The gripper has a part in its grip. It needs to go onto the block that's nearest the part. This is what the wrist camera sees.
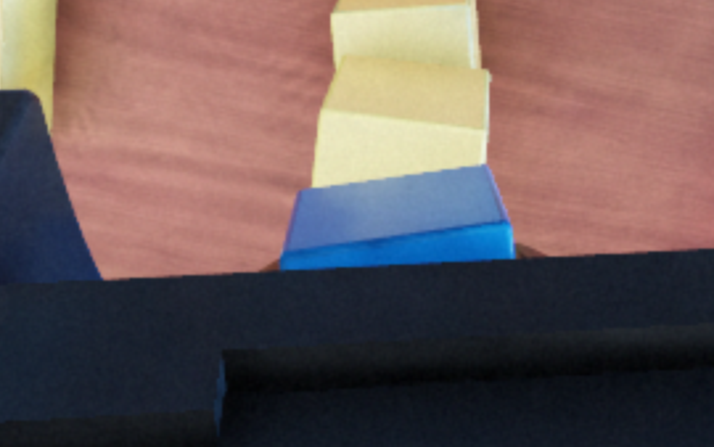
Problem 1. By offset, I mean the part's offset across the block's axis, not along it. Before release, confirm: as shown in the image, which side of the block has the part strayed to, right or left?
Right
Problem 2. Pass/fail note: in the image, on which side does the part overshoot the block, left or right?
Right
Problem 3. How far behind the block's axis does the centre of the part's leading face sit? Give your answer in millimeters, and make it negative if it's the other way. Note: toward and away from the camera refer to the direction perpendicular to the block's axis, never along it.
-3.7
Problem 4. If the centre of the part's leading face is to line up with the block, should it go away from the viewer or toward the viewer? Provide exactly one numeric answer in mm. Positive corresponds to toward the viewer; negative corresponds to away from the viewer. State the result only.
-3.7
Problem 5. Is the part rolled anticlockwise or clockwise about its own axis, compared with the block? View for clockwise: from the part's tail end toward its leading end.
Anticlockwise
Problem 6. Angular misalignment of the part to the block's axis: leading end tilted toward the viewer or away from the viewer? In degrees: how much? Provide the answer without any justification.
Away, 12°
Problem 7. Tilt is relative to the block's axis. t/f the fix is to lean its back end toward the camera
false
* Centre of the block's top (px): (395, 199)
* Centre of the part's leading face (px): (404, 275)
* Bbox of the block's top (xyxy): [301, 108, 489, 290]
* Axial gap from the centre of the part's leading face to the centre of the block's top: 29.2 mm
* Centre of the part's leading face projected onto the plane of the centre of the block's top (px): (417, 182)
